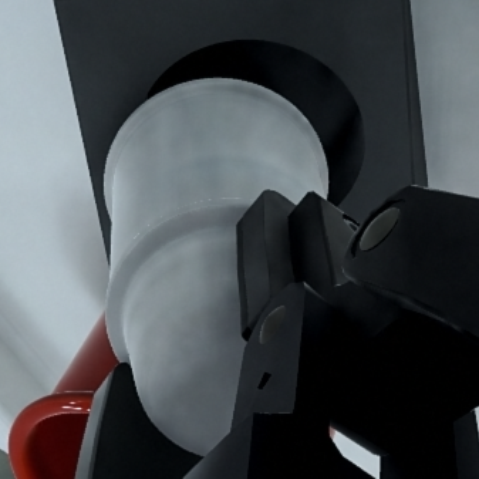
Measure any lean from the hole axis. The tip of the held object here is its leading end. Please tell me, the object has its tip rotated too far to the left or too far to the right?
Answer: Too far to the left.

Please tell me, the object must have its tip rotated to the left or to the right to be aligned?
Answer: To the right.

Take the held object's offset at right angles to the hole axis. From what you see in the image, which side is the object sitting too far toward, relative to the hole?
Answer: The left

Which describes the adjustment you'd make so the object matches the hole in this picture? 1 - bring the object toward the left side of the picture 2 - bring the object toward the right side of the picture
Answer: 2

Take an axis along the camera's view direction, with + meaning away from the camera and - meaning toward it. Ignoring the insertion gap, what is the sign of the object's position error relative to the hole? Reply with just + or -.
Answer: +

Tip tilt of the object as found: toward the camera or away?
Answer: As found, the tip is tilted 7° away from the camera.

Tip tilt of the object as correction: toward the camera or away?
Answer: As correction, the tip should be tilted 7° toward the camera.

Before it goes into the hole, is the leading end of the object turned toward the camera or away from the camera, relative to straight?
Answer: away
